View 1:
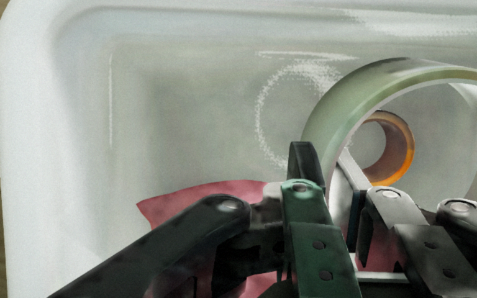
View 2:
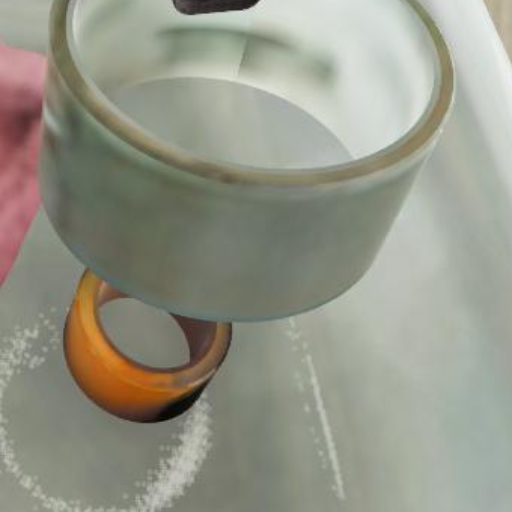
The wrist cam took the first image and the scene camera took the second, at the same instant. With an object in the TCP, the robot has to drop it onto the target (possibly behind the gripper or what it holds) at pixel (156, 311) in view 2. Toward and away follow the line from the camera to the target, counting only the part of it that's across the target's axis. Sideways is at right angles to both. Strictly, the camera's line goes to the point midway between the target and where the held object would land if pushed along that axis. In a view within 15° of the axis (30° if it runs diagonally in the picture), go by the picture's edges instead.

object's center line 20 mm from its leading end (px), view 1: (411, 172)
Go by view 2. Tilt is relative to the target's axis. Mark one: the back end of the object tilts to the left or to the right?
left
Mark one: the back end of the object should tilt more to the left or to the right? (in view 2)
right
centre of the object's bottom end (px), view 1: (394, 158)
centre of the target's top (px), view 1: (373, 150)
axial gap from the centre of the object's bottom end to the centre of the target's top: 46.3 mm
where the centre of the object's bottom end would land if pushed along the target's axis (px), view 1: (355, 140)
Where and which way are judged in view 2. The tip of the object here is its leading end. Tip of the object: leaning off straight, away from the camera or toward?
Toward
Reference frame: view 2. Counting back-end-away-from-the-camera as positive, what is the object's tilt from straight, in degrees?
2.9 degrees
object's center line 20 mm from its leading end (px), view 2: (230, 123)
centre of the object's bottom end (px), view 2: (214, 181)
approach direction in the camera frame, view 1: [-0.12, -0.19, 0.97]
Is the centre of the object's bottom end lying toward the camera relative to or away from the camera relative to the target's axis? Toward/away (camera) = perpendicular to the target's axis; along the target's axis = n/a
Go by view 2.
away
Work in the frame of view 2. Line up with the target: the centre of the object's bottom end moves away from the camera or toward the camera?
toward
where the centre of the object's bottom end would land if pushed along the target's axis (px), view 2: (168, 276)
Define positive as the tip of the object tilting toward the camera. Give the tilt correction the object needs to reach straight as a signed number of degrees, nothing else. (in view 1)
4.1
